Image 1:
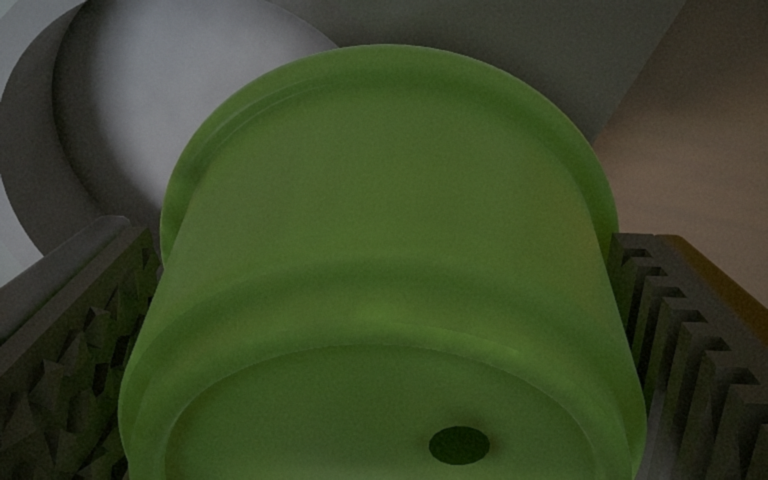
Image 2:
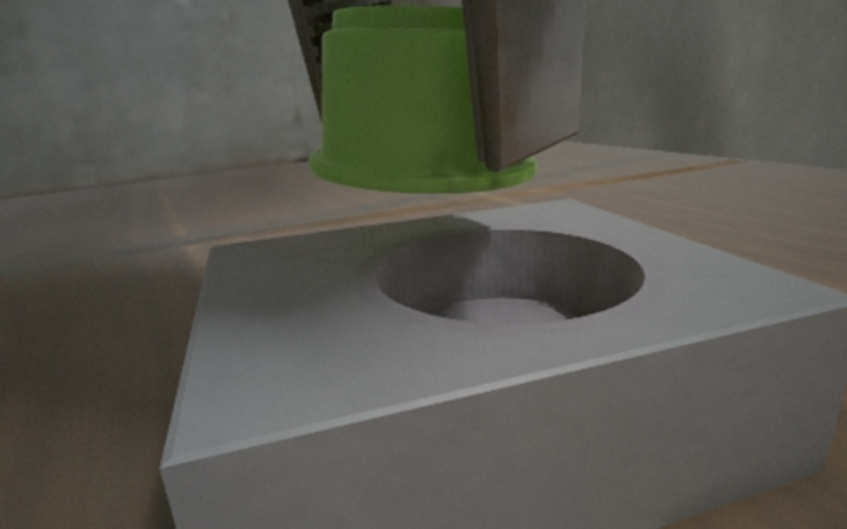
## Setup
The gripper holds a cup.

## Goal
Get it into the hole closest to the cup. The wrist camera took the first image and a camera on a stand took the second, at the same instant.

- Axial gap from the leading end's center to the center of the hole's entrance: 17.8 mm
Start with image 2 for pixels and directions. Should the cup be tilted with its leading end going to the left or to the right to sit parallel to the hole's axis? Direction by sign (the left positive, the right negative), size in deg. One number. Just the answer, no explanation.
-4.3
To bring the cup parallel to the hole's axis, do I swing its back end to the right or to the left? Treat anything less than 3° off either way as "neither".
Left
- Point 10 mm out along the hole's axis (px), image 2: (504, 218)
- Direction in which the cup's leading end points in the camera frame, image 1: [0.03, -0.57, 0.82]
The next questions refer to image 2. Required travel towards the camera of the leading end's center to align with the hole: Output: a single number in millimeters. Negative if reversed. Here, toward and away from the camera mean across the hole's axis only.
16.8
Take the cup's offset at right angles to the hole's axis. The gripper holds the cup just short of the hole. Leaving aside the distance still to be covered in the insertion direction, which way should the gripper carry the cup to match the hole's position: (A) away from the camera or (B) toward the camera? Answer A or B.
B
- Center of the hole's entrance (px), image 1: (205, 188)
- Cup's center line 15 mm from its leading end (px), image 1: (384, 353)
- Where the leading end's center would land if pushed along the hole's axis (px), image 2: (426, 243)
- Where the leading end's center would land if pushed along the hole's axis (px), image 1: (382, 184)
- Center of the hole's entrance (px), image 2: (504, 265)
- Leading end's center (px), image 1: (388, 259)
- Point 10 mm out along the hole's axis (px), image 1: (190, 227)
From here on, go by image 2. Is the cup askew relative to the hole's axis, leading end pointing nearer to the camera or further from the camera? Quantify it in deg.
1.4° further
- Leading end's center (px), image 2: (422, 168)
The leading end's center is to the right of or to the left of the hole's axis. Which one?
Left
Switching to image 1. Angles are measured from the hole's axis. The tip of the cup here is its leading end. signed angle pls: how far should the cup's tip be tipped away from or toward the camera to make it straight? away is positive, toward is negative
+2.9°
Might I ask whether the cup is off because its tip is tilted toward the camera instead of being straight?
Yes
